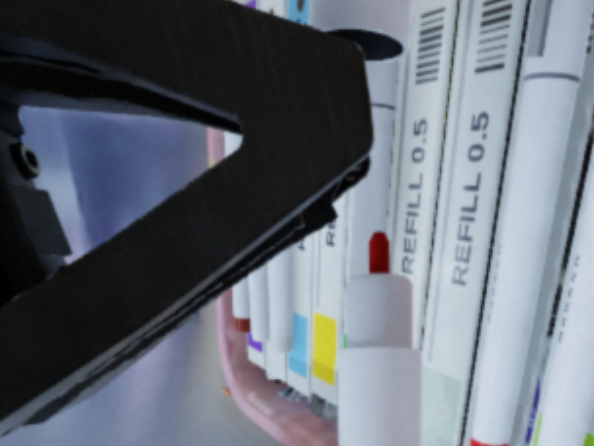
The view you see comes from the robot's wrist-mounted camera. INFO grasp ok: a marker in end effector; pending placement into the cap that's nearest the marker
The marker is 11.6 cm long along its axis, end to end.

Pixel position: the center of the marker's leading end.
[379, 231]
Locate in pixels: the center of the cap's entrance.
[359, 46]
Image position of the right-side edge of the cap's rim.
[403, 49]
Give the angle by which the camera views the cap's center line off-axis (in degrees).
74
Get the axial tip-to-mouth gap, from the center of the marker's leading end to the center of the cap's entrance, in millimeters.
22
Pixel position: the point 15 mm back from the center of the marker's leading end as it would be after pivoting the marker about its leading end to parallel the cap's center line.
[374, 331]
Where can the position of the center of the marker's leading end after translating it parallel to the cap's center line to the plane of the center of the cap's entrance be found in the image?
[388, 57]
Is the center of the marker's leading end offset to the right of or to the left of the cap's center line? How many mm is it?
4 mm right
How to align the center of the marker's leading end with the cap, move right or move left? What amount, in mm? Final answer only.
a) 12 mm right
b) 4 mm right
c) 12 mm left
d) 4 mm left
d
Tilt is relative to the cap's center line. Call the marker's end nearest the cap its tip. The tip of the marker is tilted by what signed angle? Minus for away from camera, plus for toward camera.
-15°
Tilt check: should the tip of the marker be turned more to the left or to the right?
right
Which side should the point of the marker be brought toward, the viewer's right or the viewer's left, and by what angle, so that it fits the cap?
The viewer's right, 3°
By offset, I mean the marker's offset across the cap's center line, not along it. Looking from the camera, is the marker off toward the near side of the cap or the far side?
Far side
